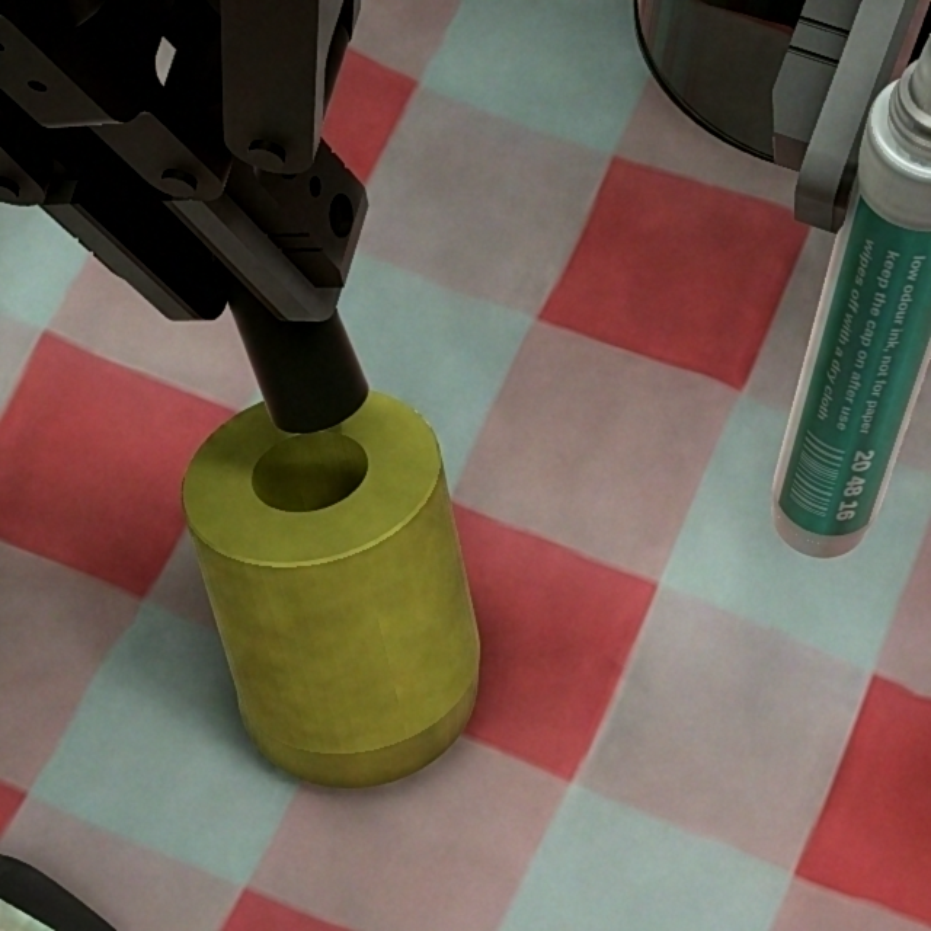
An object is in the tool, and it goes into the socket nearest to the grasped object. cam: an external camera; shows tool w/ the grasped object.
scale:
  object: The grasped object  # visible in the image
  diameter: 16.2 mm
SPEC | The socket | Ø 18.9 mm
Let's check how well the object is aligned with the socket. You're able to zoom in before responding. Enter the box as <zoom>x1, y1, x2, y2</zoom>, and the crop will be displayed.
<zoom>180, 280, 470, 570</zoom>
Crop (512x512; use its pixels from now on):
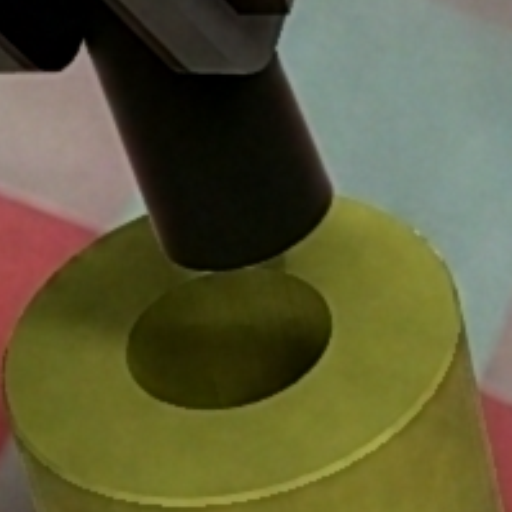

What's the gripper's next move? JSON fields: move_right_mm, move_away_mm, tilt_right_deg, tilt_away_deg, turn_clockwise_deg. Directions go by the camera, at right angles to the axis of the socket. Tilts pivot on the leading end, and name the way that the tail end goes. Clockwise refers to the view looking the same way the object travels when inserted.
{"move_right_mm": -4.2, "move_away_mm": -0.3, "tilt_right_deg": 7, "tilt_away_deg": -8, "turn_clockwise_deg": 0}
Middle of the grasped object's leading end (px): [247, 219]
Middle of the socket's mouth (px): [228, 338]
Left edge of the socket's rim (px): [126, 363]
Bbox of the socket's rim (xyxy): [125, 268, 332, 409]
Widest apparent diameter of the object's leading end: 183 px
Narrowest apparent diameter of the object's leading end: 94 px
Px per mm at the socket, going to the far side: 7.2
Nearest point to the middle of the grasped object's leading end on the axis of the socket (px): [202, 232]
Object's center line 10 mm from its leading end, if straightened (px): [226, 133]
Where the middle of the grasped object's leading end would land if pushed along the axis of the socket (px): [273, 324]
